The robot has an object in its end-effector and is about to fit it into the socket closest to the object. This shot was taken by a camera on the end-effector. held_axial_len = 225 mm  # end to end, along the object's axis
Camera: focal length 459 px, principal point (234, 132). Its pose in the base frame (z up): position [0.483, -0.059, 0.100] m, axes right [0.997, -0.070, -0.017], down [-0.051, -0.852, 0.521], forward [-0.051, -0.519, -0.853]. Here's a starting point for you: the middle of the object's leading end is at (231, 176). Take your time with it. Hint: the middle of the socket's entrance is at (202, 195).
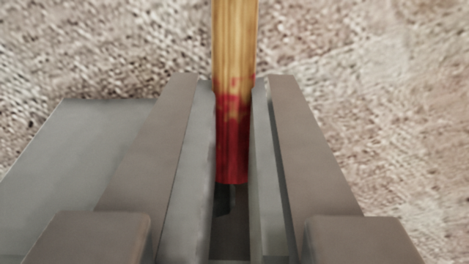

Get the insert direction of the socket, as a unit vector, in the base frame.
[-0.08, -1.00, 0.00]
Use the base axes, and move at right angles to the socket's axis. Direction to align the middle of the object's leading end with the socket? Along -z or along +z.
+z
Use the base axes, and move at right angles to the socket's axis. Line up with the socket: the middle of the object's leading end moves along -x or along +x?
-x
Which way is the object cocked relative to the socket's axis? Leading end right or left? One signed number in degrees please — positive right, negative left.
-0.7
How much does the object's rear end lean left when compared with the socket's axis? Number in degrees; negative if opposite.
-0.7
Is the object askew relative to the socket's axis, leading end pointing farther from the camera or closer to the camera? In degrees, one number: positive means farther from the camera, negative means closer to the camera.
1.4
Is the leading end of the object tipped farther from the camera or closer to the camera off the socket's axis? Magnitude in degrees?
1.4° farther
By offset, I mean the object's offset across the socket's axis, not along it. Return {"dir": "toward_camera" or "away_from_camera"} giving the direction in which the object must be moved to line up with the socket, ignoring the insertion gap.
{"dir": "toward_camera"}
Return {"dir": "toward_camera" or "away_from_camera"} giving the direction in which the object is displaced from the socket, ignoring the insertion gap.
{"dir": "away_from_camera"}
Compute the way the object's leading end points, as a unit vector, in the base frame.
[-0.09, -1.00, -0.02]
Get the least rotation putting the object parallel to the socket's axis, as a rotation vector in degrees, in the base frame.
[-1, 0, 1]
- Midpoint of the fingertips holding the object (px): (232, 119)
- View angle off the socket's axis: 50.8°
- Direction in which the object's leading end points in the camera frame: [-0.02, 0.84, 0.54]
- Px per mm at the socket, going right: 5.9
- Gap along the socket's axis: 2.8 mm
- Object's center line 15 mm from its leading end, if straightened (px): (231, 97)
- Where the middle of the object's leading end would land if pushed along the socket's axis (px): (231, 189)
